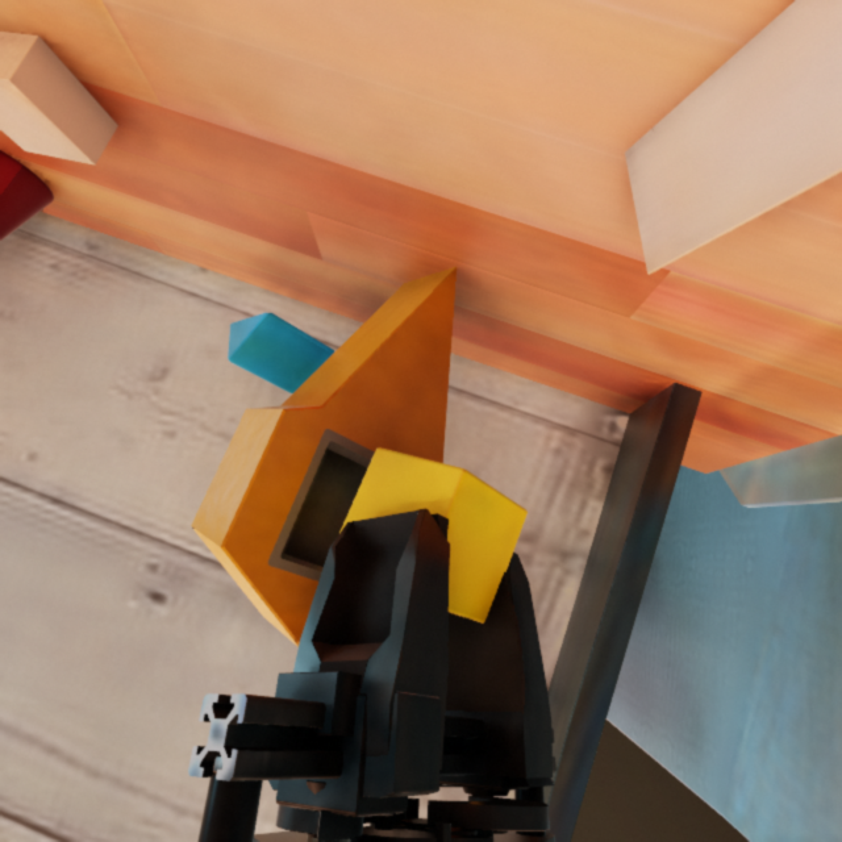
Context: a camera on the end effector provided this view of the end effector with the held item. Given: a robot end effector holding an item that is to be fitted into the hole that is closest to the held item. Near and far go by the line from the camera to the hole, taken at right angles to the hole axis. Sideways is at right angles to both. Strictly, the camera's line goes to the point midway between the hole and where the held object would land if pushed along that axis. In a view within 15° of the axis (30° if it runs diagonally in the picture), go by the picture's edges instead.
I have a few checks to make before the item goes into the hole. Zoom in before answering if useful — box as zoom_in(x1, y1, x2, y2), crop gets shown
zoom_in(170, 370, 540, 740)
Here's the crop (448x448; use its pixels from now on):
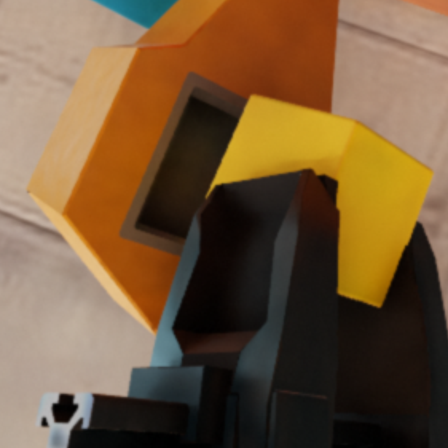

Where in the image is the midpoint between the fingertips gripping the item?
(323, 200)

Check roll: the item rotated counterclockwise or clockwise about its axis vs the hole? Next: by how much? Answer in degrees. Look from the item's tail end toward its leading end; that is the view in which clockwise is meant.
clockwise, 1°

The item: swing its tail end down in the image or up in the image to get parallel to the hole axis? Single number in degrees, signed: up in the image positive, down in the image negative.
2

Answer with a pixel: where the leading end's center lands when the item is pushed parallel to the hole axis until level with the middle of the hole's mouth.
(228, 168)

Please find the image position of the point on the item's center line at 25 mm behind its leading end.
(356, 213)

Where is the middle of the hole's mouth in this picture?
(225, 180)

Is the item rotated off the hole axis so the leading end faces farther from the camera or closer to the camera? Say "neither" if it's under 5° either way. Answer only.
closer

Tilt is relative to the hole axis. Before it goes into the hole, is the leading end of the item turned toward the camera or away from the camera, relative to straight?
toward

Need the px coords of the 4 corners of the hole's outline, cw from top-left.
(194, 85), (304, 139), (255, 269), (133, 228)

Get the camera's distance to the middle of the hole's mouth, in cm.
16.2 cm

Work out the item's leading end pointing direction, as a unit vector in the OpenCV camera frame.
[-0.71, -0.13, 0.69]

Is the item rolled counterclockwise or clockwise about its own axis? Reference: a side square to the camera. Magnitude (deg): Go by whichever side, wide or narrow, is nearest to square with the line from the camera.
clockwise, 3°

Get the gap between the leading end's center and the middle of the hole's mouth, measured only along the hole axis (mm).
17.0 mm

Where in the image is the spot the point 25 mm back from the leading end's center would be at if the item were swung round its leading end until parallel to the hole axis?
(340, 202)

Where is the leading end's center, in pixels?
(267, 180)

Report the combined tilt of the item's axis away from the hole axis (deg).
12°
